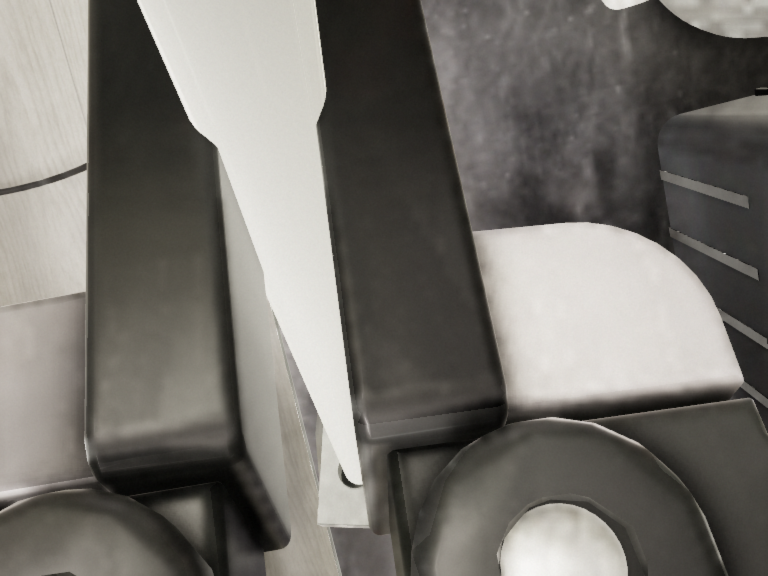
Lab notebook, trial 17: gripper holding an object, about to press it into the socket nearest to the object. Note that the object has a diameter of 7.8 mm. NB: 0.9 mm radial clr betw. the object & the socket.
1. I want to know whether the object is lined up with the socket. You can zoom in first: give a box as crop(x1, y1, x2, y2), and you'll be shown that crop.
crop(310, 430, 410, 530)
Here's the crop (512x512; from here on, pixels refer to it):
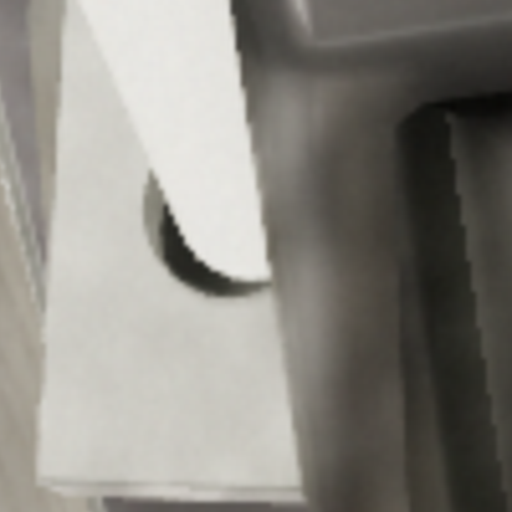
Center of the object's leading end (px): (252, 200)
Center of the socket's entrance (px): (230, 207)
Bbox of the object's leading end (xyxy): [175, 122, 329, 279]
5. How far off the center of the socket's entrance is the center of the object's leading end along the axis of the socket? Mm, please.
Hard to tell when looking along the axis: roughly 0 to 26 mm. A look from the side would settle it.
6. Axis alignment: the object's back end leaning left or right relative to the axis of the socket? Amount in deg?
Right, 1°
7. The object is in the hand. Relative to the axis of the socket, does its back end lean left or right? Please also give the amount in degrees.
Right, 1°
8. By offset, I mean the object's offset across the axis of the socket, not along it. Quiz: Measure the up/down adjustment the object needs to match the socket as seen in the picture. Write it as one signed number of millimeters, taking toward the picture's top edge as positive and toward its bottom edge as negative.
+1 mm
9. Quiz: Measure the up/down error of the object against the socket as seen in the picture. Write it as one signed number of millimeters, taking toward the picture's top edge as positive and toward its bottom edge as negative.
-1 mm
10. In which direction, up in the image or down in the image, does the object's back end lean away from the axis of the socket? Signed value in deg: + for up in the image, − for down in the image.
1
